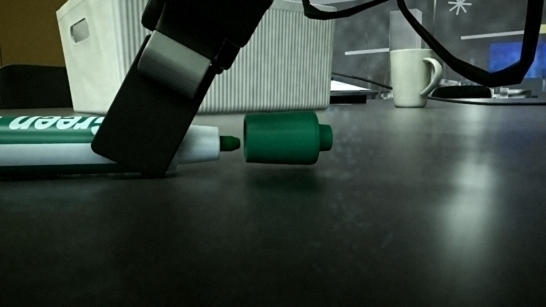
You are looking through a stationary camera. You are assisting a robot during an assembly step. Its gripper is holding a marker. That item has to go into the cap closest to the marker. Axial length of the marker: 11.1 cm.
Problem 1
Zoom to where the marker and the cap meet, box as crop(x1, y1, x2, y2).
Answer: crop(170, 90, 270, 190)
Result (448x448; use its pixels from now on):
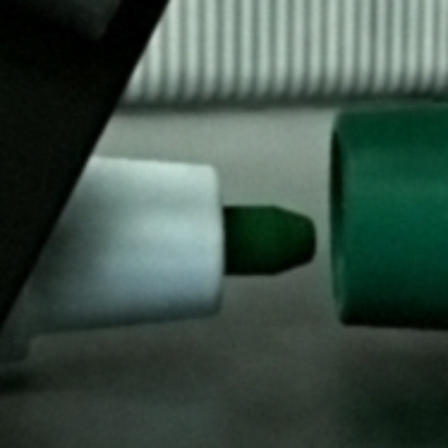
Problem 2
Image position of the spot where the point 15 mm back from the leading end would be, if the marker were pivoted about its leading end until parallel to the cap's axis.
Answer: (108, 244)
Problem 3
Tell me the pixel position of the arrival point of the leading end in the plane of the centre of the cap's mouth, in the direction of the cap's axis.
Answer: (337, 239)
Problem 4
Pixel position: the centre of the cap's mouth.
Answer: (338, 217)
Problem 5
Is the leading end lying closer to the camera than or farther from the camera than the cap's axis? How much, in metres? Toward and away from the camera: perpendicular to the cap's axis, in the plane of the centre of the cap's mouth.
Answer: Hard to tell from this view: somewhere between 0.0080 m closer and 0.0040 m farther. I'd look again from closer, or from another side.
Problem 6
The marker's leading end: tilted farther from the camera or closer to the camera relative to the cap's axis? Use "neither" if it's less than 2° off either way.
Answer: farther
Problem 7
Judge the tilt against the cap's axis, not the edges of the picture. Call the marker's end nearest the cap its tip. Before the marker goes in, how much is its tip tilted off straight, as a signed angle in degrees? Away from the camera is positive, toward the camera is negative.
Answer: +4°
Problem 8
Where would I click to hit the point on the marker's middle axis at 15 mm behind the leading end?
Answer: (108, 242)
